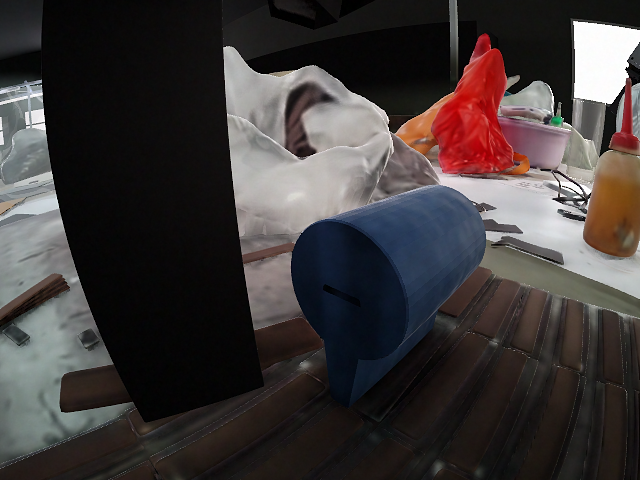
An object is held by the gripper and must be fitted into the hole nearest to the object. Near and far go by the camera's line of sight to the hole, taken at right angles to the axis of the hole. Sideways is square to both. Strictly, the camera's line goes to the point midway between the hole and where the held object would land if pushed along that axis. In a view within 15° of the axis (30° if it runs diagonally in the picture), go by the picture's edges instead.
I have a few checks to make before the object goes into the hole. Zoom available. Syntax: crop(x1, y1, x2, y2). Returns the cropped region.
crop(250, 250, 400, 400)
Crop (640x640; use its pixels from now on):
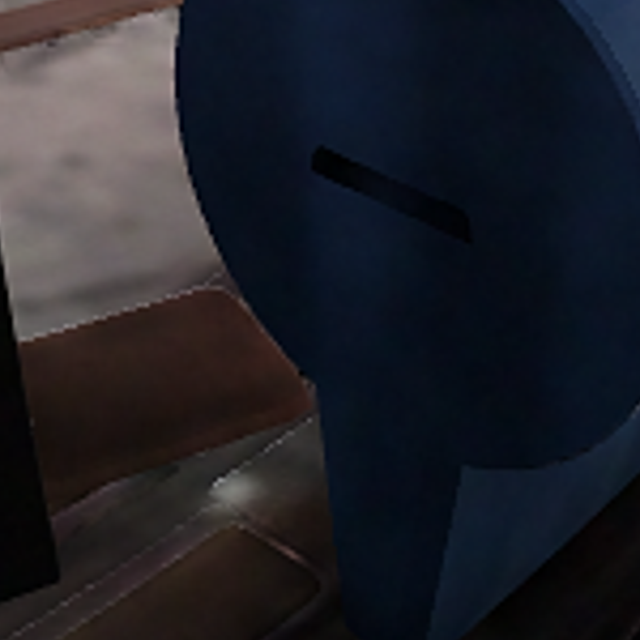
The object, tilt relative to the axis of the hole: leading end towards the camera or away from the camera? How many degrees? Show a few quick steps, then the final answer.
If it were straight, the object would be seen about 56° from end-on
It's seen about 68° from end-on
Its back end leans 68 - 56 = 12° away from the camera, so its leading end points towards the camera
Answer: Towards, 12 degrees
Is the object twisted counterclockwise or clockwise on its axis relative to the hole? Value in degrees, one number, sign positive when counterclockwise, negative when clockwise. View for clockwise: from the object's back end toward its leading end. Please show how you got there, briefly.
Across its leading end, its midline runs from [228, 282] to [322, 398]
Matched to the hole, that would run from [228, 290] to [322, 391]
So it's rolled about 5° clockwise
Answer: -5
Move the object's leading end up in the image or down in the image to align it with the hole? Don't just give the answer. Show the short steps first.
Leading end at [272, 338], hole at [388, 191]
Gap along the axis ≈ 12.3 mm
Pushed straight in, it lands at [407, 254]
Its miss has a component of 63.4 px down in the image
Scale that way ≈ 15.45 px/mm
Offset = 63.4 / 15.45 = 4.1 mm
Answer: Up
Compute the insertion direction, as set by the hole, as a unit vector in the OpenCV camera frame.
[0.70, -0.27, 0.66]
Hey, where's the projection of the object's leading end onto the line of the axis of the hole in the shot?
[250, 271]
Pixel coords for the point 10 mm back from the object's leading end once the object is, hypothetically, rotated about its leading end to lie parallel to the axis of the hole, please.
[145, 415]
